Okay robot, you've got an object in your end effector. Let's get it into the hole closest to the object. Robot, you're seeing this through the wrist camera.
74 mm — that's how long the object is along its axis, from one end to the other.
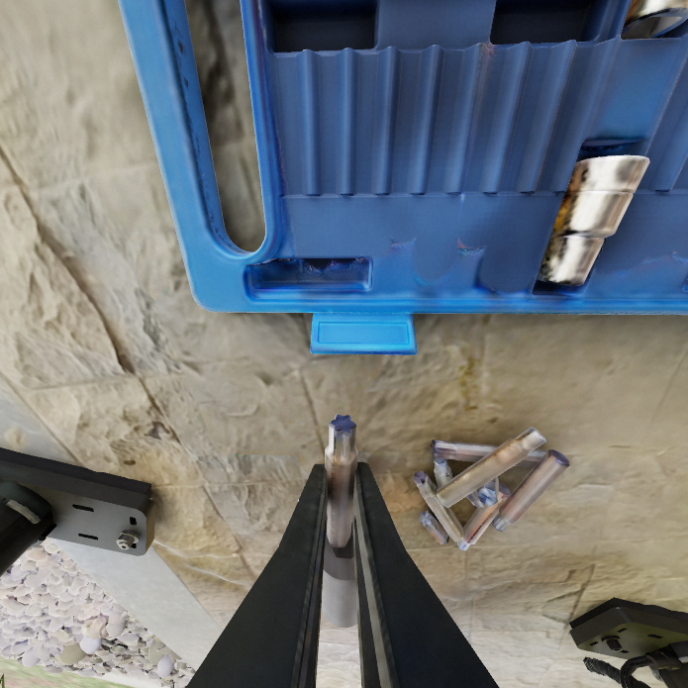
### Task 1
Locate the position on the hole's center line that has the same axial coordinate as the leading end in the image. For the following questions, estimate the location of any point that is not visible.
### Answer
(344, 540)
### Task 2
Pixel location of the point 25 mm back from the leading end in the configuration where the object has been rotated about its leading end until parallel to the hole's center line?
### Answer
(338, 500)
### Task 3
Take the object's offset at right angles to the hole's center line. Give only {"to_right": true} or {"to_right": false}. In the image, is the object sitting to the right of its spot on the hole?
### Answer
{"to_right": false}
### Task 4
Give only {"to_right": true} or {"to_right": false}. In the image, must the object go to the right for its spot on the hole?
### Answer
{"to_right": true}
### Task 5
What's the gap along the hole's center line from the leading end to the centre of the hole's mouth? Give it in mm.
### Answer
0.8 mm
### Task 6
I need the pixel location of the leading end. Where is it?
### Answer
(338, 535)
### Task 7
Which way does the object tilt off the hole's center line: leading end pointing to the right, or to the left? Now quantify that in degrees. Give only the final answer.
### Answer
1.3° left
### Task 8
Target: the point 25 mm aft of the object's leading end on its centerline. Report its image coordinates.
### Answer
(339, 507)
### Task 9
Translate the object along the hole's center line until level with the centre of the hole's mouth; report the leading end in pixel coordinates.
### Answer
(338, 536)
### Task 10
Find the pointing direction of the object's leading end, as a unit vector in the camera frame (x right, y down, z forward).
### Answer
[-0.01, 0.86, 0.51]
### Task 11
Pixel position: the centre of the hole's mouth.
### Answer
(344, 541)
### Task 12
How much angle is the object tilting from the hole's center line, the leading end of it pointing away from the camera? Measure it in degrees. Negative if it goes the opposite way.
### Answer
6.1
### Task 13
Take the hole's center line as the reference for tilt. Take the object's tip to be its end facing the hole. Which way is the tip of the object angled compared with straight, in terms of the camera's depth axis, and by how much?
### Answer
Away from the camera, 6.1°
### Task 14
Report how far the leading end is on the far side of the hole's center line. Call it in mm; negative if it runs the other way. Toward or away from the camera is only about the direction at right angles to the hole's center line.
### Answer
1.9
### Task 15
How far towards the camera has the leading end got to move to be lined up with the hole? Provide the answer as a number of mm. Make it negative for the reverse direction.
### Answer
1.9
